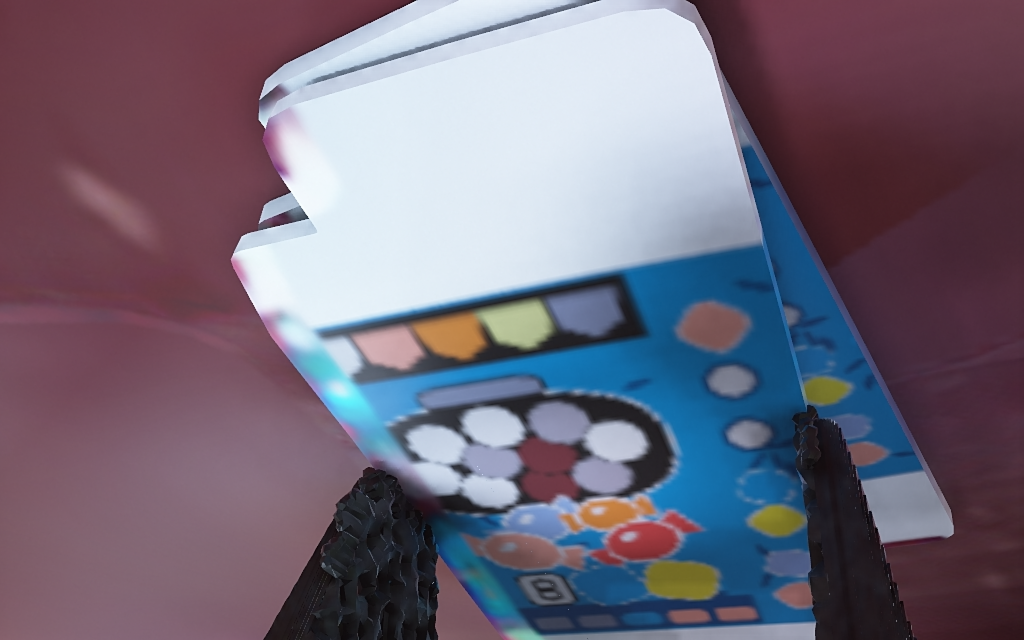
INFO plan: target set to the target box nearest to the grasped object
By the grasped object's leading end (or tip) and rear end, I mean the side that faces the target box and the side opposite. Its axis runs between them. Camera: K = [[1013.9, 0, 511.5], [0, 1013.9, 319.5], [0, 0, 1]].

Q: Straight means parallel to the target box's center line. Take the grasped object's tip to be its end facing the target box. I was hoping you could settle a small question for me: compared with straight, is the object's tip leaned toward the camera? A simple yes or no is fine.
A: No
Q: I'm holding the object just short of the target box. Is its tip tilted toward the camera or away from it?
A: Away from the camera.
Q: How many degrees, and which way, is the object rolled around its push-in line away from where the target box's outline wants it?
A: 8.7° clockwise.
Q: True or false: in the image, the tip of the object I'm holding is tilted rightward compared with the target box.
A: True
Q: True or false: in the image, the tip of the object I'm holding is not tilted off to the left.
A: True
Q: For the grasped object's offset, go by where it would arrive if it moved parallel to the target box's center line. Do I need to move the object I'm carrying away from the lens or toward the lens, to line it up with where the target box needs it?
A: I need to move it toward the lens.
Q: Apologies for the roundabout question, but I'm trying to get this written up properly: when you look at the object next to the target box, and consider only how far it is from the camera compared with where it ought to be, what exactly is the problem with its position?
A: It's too far from the camera
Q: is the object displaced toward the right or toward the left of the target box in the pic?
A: toward the left
